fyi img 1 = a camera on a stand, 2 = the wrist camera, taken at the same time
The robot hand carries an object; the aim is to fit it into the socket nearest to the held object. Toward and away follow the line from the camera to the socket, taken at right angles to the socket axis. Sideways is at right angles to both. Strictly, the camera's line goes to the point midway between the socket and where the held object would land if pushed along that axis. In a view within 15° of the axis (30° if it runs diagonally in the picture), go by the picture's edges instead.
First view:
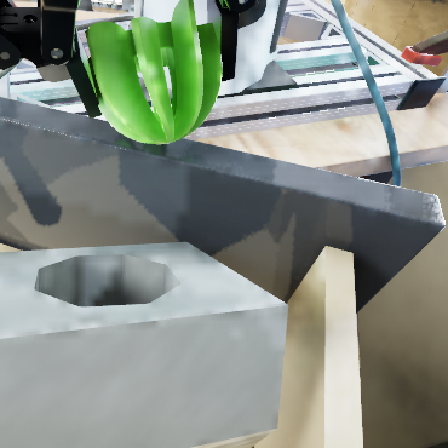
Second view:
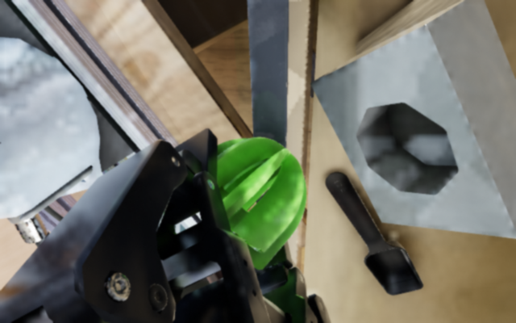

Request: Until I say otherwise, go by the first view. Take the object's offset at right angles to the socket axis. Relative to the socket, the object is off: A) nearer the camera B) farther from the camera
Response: B

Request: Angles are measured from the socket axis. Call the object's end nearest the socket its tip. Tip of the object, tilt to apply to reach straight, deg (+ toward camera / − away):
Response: -6°

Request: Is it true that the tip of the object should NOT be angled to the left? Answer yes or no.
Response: no
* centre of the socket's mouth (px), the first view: (106, 275)
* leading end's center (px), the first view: (169, 142)
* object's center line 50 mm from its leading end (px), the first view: (146, 32)
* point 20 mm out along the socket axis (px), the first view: (107, 228)
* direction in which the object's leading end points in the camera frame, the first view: [0.21, 0.98, 0.04]
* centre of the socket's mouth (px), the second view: (401, 151)
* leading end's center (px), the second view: (289, 154)
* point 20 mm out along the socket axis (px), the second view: (379, 169)
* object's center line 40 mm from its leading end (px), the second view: (233, 208)
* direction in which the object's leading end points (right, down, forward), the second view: [0.71, -0.67, 0.22]
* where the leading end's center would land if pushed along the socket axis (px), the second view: (356, 107)
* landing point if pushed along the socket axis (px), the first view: (164, 259)

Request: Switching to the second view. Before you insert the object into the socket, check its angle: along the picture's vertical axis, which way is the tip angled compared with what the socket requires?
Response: Up

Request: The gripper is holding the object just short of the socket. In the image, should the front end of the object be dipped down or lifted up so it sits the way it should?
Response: down
